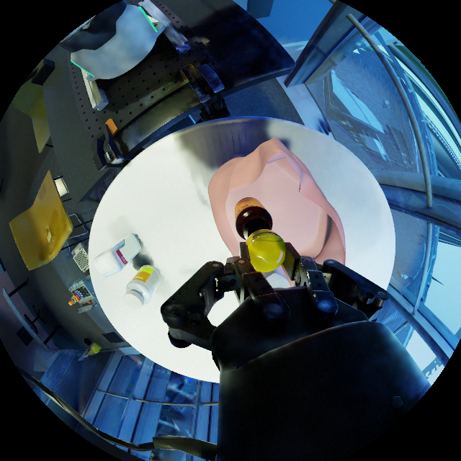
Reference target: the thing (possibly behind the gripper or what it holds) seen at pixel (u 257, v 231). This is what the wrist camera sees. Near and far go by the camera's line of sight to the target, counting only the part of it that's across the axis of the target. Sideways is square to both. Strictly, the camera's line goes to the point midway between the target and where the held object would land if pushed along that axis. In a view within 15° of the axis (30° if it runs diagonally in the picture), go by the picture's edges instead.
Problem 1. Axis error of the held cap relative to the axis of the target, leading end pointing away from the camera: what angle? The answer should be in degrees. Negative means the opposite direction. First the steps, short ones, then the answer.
Leading end at [263, 248]
10 mm back along its center line: [265, 252]
If it were straight, that would be at [265, 253]
The difference has a component of 0.5 px towards the camera
At about 0.92 px/mm, that's 0.5 / 0.92 = 0.5 mm
Its rear end leans asin(0.5 / 10) = 3° that way, so its leading end points away from the camera
Answer: 3
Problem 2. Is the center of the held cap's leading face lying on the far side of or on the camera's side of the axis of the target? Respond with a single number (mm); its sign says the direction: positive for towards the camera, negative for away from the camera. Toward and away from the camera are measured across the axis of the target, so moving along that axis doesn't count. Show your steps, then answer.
Leading end at [263, 248], target at [257, 231]
Gap along the axis ≈ 32.5 mm
Pushed straight on, it lands at [259, 236]
Its miss has a component of 5.4 px away from the camera
Scale that way ≈ 0.8 px/mm
Offset = 5.4 / 0.8 = 6.8 mm
Answer: -6.8
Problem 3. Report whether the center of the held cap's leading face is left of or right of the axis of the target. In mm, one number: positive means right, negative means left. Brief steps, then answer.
Leading end at [263, 248], target at [257, 231]
Gap along the axis ≈ 32.5 mm
Pushed straight on, it lands at [259, 236]
Its miss has a component of 0.0 px right
Scale that way ≈ 0.86 px/mm
Offset = 0.0 / 0.86 = 0.0 mm
Answer: 0.0
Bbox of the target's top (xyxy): [243, 218, 270, 244]
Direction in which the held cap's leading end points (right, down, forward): [-0.01, -0.27, 0.96]
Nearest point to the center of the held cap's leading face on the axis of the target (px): [261, 242]
